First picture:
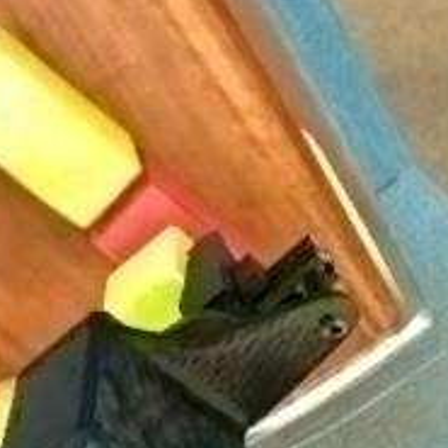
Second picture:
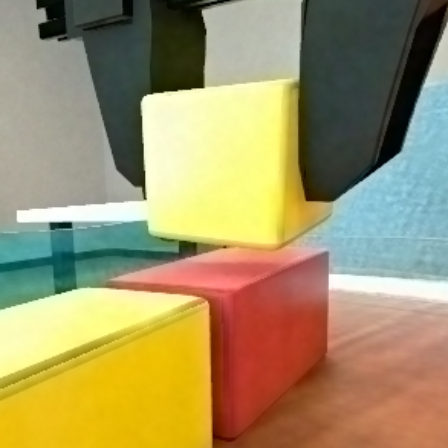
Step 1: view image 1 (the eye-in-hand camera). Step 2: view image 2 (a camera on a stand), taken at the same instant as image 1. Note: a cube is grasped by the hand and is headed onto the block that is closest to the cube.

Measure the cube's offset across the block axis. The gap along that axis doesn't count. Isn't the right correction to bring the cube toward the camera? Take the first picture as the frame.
No
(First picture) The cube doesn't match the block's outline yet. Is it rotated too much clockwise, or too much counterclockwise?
It's rotated too much clockwise.
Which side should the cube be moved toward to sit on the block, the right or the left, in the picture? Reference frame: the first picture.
right
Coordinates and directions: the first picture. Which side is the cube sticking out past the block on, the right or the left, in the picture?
left
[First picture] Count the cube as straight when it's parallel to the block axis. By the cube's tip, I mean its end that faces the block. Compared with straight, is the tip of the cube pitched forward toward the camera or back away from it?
The tip is pitched back away from the camera.
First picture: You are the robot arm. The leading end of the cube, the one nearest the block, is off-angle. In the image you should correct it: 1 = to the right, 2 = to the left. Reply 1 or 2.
2
